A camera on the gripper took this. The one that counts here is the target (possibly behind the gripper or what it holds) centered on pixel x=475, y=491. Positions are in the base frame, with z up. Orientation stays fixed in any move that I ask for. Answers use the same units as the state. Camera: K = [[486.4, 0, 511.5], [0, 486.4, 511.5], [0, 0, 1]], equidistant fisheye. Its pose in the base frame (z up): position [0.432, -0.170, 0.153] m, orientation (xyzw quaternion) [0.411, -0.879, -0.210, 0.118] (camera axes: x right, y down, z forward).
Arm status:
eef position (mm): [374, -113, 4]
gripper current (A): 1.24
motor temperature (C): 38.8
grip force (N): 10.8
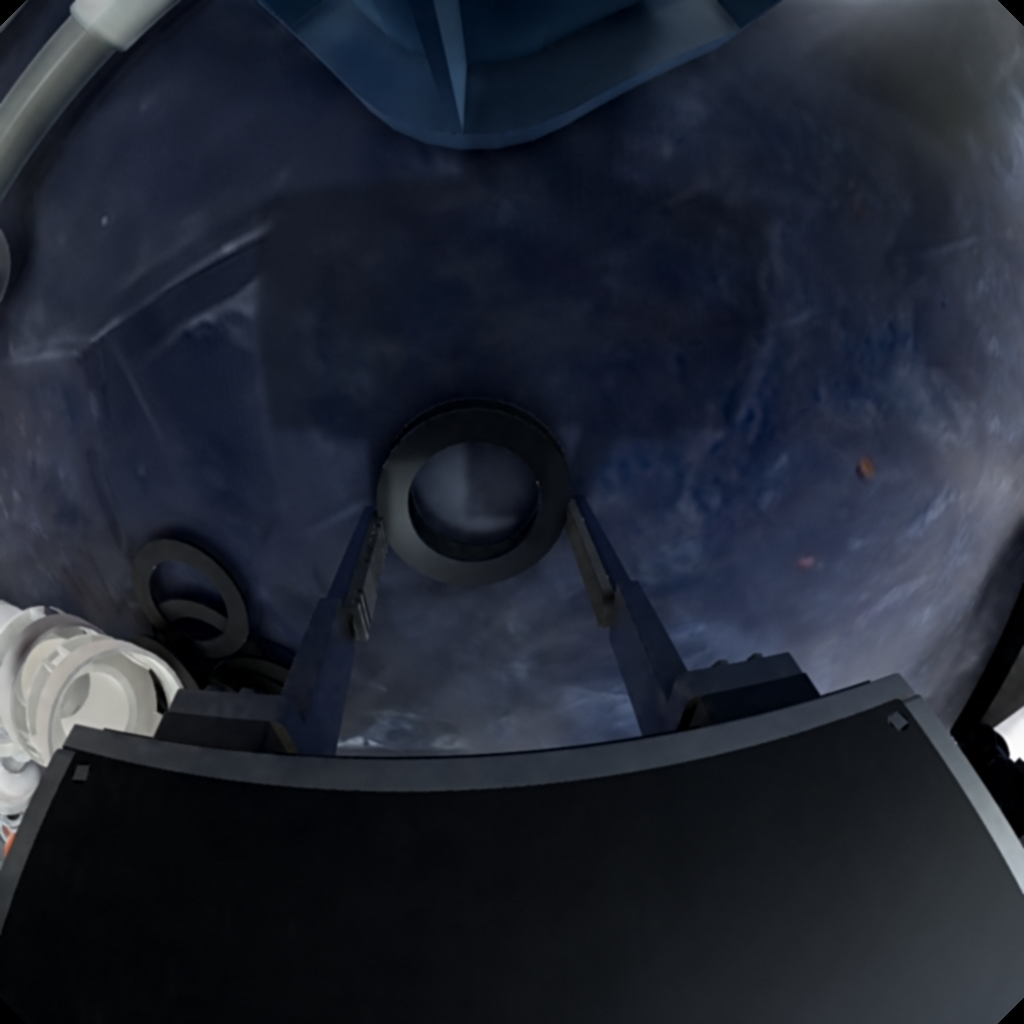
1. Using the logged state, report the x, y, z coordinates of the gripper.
[374, -113, 4]
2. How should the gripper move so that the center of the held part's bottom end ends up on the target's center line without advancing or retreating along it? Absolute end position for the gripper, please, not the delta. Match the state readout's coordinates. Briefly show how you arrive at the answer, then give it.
Now at [374, -113, 4]
Move by [1, -1, 0]
x: 374 + 1 = 375
y: -113 - 1 = -114
z: 4 + 0 = 4
=> [375, -114, 4]
